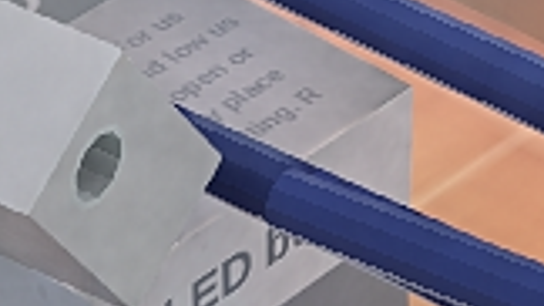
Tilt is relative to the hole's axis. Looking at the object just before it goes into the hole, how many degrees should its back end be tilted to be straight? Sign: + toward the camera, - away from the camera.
+4°

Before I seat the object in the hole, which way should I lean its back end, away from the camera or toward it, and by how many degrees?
Toward the camera, by 4 degrees.

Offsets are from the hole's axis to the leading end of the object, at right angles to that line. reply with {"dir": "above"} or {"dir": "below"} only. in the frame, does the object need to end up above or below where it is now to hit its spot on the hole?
{"dir": "below"}

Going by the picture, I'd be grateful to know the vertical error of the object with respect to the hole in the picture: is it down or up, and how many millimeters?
Up, 5.3 mm

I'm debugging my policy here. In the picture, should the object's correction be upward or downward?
Downward
